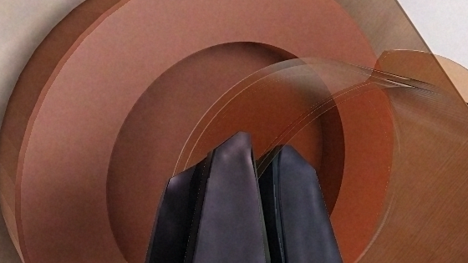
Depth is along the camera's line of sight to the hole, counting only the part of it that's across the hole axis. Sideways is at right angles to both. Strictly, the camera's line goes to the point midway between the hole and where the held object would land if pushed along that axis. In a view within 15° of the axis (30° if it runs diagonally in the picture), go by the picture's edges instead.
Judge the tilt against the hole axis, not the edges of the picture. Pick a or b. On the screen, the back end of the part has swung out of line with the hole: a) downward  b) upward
a
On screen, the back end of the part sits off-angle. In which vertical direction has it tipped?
Down
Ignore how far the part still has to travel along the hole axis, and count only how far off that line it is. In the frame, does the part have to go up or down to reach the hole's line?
It has to go down in the frame.
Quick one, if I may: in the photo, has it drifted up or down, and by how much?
Up, 4.3 mm
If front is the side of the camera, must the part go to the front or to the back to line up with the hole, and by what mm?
To the front, 6.1 mm.
